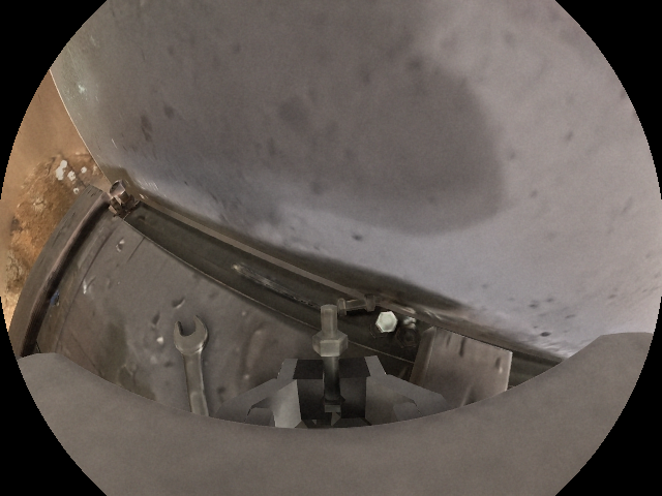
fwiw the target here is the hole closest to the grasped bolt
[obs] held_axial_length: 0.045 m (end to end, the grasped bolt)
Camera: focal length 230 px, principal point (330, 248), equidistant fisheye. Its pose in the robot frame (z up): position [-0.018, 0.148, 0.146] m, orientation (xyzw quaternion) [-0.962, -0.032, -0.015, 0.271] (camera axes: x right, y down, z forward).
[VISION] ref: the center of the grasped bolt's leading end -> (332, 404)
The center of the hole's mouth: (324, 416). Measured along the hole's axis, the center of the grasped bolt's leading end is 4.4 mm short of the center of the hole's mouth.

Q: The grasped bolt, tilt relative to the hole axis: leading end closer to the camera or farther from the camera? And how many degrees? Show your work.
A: If it were straight, the grasped bolt would be seen about 54° from end-on
It's seen about 47° from end-on
Its back end leans 54 - 47 = 7° closer to the camera, so its leading end points farther from the camera
Answer: Farther, 7°

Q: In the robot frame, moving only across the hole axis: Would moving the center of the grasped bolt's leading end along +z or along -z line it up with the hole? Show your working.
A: Move right ≈ -2.8 mm, along [1.00, -0.03, 0.05]
Move farther from the camera ≈ -3.4 mm, along [0.06, 0.47, -0.88]
z: -2.8 × 0.05 + -3.4 × -0.88 = 2.9 mm
Answer: +z

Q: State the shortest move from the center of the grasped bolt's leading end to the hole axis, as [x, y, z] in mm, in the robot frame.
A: [-3.0, -1.5, 2.9]

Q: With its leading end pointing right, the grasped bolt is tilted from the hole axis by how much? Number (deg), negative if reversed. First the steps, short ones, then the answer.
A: Leading end at (332, 404)
30 mm back along its center line: (330, 344)
If it were straight, that would be at (338, 340)
The difference has a component of 7.8 px left
At about 2.75 px/mm, that's 7.8 / 2.75 = 2.8 mm
Its back end leans asin(2.8 / 30) = 5° that way, so its leading end points right
Answer: 5

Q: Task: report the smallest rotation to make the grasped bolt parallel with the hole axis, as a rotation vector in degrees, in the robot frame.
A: [-7, 3, -5]

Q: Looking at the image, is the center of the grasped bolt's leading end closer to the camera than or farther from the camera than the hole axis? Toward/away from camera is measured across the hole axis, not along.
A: Farther

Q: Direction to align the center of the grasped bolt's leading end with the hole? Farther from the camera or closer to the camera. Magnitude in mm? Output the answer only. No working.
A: Closer, 3.4 mm

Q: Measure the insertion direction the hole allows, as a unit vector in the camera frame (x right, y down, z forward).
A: [-0.07, 1.00, -0.06]

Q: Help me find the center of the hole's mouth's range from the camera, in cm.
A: 10.2 cm

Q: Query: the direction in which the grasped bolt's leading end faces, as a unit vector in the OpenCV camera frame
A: [0.03, 1.00, 0.07]

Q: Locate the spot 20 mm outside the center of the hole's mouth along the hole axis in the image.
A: (327, 376)

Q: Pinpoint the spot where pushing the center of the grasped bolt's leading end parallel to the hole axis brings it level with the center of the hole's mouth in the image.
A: (331, 412)

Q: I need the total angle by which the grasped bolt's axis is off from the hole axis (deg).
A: 9°
